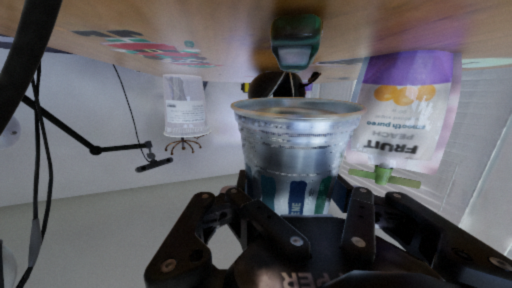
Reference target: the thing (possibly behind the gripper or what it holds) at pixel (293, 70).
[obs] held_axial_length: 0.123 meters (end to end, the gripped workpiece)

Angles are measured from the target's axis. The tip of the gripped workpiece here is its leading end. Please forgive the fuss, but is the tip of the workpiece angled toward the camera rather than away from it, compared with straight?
Yes
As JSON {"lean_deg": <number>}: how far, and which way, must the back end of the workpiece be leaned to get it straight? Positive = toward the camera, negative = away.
{"lean_deg": 4}
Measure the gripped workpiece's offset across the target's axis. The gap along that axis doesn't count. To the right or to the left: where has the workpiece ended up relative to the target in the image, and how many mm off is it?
To the right, 2 mm
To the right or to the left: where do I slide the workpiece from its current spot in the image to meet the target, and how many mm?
To the left, 2 mm
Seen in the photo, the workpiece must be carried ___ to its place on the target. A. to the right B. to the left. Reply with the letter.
B
